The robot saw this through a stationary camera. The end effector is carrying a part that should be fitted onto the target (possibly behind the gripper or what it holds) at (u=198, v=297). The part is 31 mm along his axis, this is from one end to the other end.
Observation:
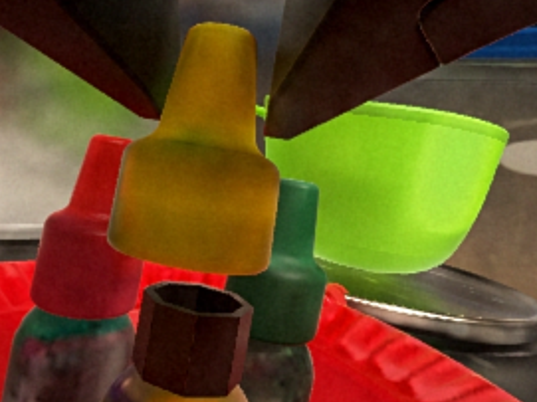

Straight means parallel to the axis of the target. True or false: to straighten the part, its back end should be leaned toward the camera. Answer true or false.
true
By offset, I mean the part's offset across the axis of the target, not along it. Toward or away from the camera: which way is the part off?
Toward the camera
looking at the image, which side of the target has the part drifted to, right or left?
left
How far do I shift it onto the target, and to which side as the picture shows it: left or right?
2.7 mm to the right
